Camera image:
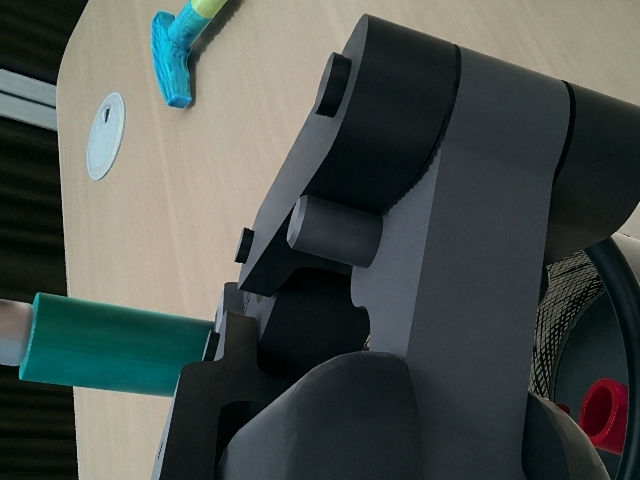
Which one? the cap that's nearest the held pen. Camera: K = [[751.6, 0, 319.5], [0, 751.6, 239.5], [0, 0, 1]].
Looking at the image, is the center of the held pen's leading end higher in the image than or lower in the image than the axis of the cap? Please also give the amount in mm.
lower, 2.7 mm
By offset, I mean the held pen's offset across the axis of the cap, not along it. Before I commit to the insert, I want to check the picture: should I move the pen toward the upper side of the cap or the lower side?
Move it toward the upper side in the picture.
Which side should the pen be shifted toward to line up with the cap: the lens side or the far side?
the lens side
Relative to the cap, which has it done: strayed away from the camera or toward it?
away
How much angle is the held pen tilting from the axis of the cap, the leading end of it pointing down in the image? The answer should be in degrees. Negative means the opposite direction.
-9
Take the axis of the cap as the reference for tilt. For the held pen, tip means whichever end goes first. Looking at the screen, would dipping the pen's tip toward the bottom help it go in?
Yes
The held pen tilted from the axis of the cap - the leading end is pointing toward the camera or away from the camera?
away
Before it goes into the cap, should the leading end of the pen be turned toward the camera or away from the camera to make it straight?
toward
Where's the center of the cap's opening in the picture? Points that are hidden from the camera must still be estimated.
(596, 410)
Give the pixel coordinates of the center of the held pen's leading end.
(567, 412)
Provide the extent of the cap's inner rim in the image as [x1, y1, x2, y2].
[582, 386, 611, 436]
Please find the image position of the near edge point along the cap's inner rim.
(609, 415)
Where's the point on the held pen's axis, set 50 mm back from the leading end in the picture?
(396, 387)
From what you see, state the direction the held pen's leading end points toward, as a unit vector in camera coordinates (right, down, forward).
[0.89, 0.20, 0.40]
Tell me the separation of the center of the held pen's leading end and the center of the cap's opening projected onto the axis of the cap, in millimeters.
3.5 mm
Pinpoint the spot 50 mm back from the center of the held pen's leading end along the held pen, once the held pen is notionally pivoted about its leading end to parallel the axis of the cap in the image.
(381, 345)
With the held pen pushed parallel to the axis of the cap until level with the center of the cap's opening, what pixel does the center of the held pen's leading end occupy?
(580, 416)
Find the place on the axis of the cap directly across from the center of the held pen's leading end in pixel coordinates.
(583, 406)
